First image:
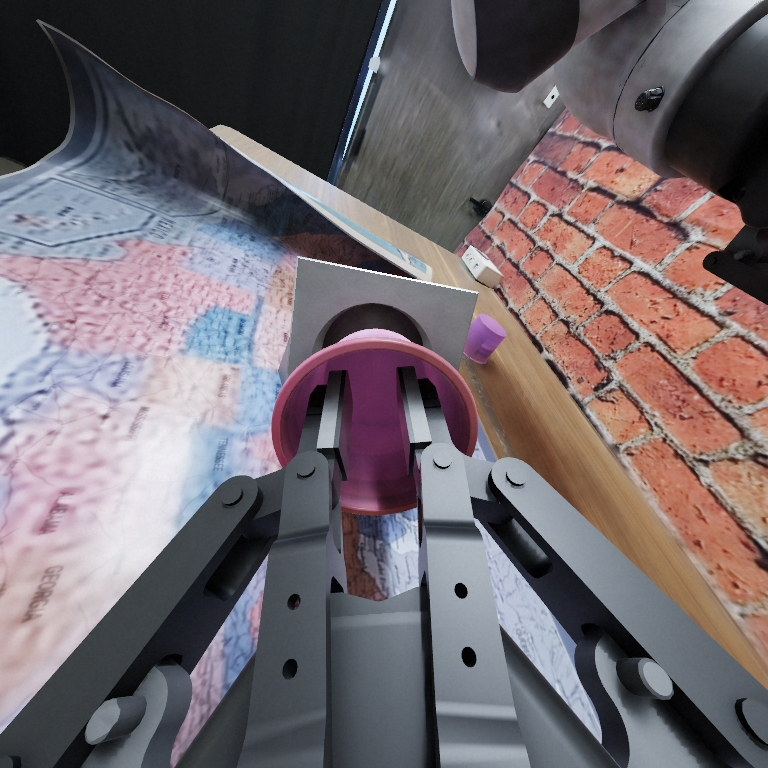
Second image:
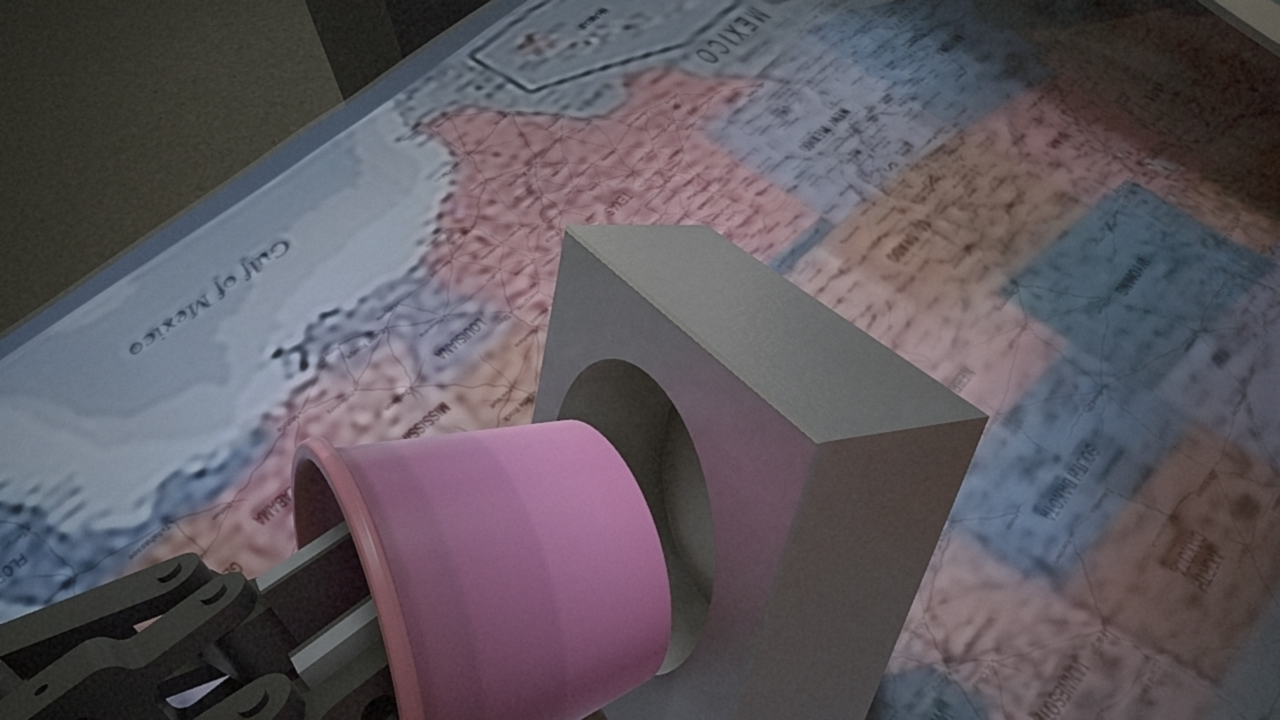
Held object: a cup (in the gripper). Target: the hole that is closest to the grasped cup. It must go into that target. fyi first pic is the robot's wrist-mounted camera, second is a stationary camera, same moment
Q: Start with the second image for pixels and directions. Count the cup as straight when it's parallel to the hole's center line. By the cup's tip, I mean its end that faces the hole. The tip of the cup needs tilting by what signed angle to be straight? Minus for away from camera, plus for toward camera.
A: -4°
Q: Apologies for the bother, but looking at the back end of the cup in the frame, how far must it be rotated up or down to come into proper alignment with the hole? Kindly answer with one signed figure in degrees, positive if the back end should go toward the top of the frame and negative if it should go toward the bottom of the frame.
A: +6°
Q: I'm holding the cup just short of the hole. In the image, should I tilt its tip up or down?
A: Down
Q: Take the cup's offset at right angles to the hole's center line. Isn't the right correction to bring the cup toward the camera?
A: Yes
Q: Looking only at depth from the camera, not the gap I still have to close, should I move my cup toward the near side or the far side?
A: Toward the near side.
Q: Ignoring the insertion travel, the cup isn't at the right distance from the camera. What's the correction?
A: Bring it closer to the camera.
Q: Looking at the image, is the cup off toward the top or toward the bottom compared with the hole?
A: It's off toward the bottom of the image.
